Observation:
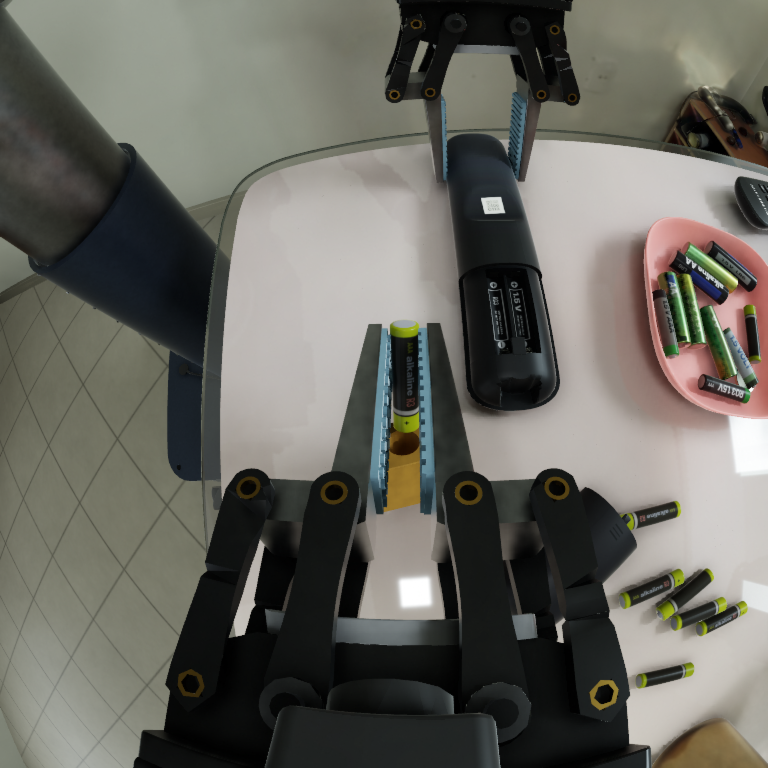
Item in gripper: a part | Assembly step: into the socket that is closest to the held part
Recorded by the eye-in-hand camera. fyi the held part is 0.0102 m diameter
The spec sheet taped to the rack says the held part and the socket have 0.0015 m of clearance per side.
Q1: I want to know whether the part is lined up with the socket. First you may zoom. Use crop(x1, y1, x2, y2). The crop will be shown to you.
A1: crop(350, 320, 500, 470)
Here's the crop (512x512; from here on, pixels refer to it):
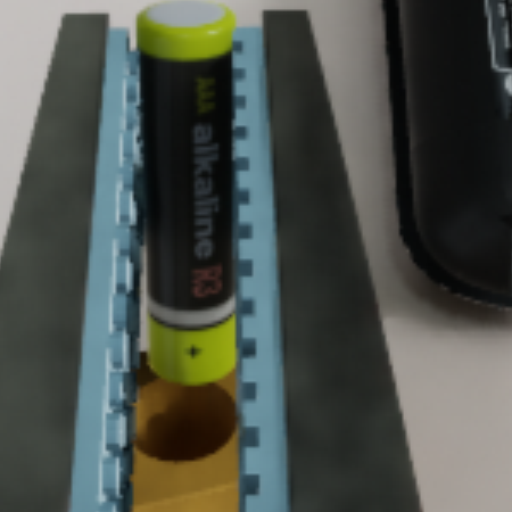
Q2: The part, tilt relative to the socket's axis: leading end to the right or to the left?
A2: Left
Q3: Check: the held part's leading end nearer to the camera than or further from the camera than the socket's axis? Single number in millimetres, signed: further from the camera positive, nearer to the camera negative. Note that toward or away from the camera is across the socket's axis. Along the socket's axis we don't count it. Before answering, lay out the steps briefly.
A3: Leading end at x=192, y=369, socket at x=180, y=417
Gap along the axis ≈ 1.0 mm
Pushed straight in, it lands at x=192, y=375
Its miss has a component of 41.4 px further from the camera
Scale that way ≈ 6.34 px/mm
Offset = 41.4 / 6.34 = 6.5 mm
Answer: 6.5
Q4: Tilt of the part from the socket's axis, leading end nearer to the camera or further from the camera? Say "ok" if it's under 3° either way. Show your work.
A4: Leading end at x=192, y=369
30 mm back along its center line: x=188, y=138
If it were straight, that would be at x=180, y=167
The difference has a component of 31.9 px further from the camera
At about 5.79 px/mm, that's 31.9 / 5.79 = 5.5 mm
Its back end leans asin(5.5 / 30) = 11° that way, so its leading end points nearer to the camera
Answer: Nearer
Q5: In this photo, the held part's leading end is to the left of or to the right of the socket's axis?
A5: Right
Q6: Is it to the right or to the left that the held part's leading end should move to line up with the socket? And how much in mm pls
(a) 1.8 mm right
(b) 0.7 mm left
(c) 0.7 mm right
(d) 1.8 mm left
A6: d
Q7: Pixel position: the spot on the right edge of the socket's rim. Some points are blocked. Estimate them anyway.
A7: x=238, y=413
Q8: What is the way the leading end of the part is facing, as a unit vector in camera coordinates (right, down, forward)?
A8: [0.04, 0.87, 0.49]
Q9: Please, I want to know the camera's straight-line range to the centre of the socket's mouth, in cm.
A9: 15.1 cm
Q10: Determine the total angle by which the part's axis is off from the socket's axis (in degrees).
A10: 11
